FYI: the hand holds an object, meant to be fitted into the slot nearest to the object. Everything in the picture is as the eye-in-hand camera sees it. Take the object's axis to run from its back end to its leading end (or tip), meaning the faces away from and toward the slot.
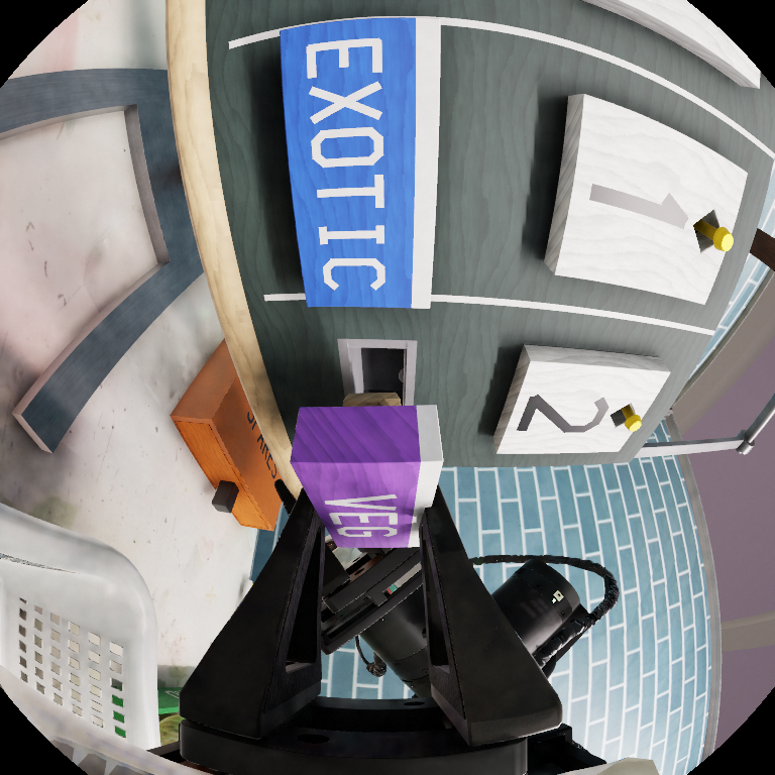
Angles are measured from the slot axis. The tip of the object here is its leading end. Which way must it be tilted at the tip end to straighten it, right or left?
right
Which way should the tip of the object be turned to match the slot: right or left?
Right
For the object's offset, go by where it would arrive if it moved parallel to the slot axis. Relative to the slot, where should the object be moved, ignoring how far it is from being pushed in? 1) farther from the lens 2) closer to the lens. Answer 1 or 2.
2
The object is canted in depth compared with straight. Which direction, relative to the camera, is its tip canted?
Toward the camera
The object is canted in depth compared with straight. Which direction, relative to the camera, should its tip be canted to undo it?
Away from the camera
